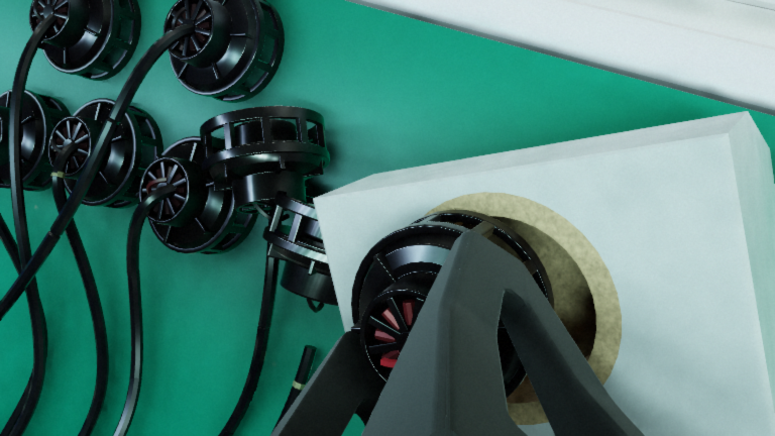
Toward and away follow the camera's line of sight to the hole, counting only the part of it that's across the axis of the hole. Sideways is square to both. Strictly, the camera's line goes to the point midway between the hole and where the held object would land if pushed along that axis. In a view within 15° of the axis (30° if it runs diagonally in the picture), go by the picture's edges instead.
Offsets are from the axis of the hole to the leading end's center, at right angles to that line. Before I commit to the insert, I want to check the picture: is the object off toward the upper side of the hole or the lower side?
It's off toward the upper side in the picture.
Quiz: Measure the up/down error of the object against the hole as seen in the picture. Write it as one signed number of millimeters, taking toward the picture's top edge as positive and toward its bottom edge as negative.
+6 mm
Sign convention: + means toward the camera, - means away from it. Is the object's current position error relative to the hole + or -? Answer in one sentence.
The error is -.
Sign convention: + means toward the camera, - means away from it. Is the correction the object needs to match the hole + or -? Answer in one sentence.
The correction is +.
